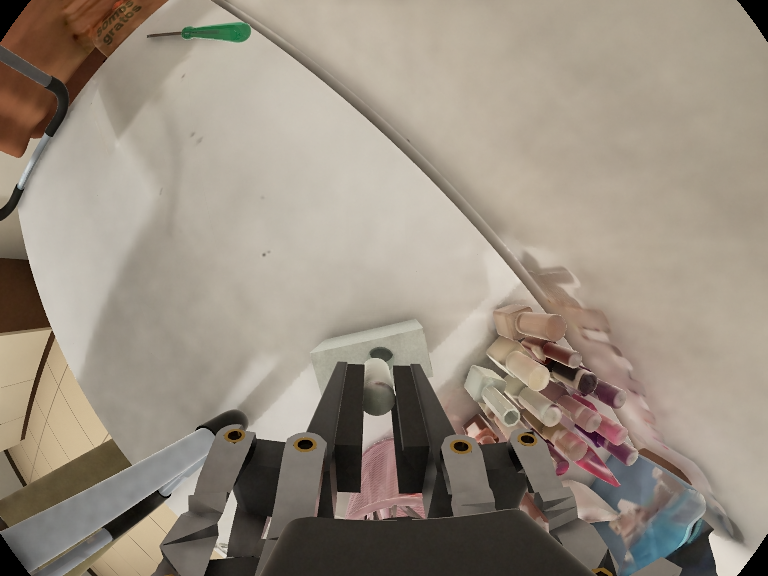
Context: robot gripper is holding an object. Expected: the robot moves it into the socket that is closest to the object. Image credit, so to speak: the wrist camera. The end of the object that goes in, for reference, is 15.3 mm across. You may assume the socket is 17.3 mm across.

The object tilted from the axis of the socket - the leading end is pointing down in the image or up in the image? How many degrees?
1° down
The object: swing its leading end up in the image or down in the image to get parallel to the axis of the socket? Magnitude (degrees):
1° up
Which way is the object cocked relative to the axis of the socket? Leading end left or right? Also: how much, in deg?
4° left
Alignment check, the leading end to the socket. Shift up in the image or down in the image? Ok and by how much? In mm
0.2 mm up
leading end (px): (375, 370)
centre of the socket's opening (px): (380, 360)
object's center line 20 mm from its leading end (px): (376, 380)
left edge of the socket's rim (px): (366, 360)
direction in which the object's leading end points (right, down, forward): [-0.06, 0.02, 1.00]
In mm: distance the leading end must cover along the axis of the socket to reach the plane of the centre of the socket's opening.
Unclear when looking along the axis: roughly 18 to 38 mm. A side view would settle it.
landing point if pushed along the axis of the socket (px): (376, 360)
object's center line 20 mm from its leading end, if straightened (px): (373, 381)
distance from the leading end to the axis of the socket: 2.2 mm
